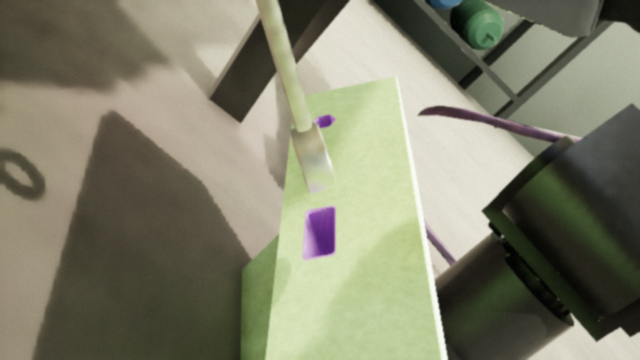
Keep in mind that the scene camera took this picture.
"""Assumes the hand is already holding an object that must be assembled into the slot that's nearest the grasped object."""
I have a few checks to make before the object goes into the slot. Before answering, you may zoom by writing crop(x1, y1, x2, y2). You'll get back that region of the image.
crop(130, 0, 490, 360)
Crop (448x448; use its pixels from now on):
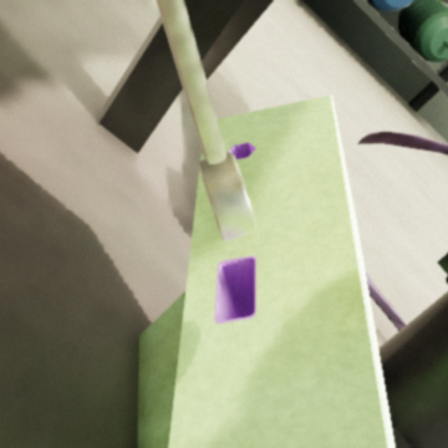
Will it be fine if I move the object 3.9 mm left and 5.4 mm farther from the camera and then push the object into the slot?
No. That move goes the wrong way. Tilt the object's rear end 2° farther from the camera, pivoting on its leading end. Twist it 14° clockwise, as seen from its rear end. Move the object 3.9 mm left and 5.4 mm closer to the camera. Then slide it straight in.
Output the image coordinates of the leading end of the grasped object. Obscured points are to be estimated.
[236, 228]
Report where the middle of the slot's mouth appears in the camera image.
[236, 288]
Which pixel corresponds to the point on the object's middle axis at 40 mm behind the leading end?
[183, 46]
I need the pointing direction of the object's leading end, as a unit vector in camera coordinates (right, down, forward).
[0.22, 0.75, 0.62]
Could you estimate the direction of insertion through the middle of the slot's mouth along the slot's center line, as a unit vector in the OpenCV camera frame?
[0.25, 0.76, 0.60]
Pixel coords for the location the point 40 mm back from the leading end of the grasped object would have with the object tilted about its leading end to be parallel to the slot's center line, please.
[177, 45]
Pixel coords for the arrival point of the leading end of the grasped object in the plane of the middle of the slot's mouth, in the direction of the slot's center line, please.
[248, 265]
